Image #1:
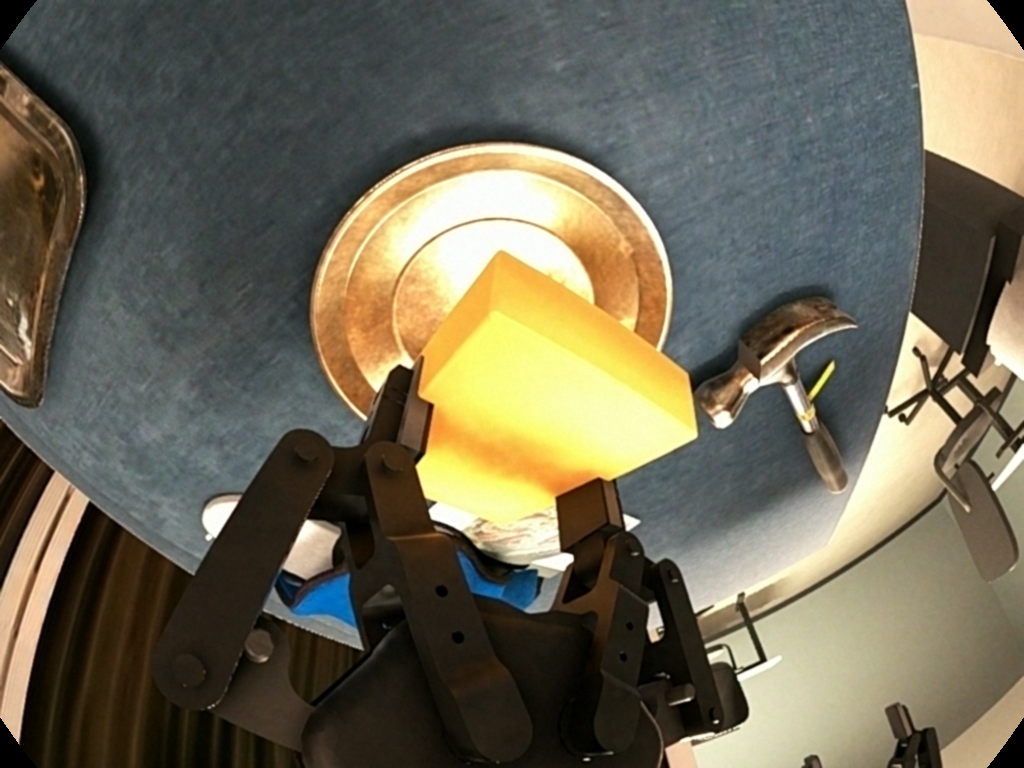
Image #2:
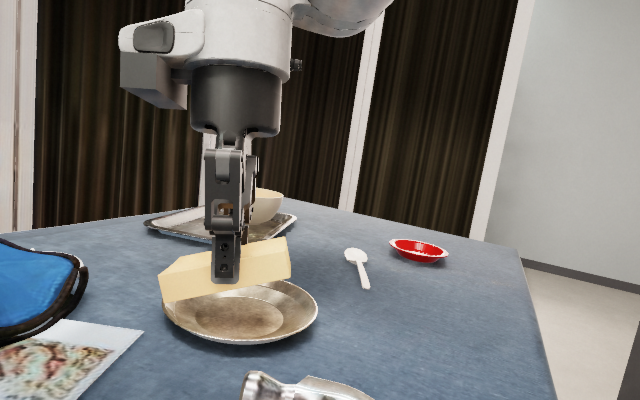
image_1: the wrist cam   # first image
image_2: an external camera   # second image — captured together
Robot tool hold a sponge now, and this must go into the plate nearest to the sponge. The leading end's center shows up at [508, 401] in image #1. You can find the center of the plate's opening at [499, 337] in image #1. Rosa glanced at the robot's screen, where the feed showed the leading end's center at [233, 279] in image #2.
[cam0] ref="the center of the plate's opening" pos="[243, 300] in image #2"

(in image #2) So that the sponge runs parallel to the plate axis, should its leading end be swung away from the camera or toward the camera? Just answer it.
Away
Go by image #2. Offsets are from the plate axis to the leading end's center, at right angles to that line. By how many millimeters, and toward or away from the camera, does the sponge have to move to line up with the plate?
6.3 mm away from the camera.
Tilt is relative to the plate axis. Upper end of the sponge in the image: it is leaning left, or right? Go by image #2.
left
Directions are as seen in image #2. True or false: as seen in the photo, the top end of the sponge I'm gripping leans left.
True
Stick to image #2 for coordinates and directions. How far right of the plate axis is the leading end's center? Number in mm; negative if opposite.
-10.4
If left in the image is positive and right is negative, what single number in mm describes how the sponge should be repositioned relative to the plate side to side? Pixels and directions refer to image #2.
-10.4 mm
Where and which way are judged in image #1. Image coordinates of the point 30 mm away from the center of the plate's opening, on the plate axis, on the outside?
[511, 389]
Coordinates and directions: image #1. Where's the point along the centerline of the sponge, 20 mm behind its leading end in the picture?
[501, 452]
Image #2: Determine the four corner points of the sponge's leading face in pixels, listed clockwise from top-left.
[184, 280], [289, 258], [292, 277], [162, 304]
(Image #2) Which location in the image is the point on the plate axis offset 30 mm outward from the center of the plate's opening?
[246, 268]
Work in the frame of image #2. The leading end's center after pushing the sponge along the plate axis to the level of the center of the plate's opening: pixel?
[231, 302]
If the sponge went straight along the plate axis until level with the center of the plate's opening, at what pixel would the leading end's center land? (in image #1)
[500, 363]
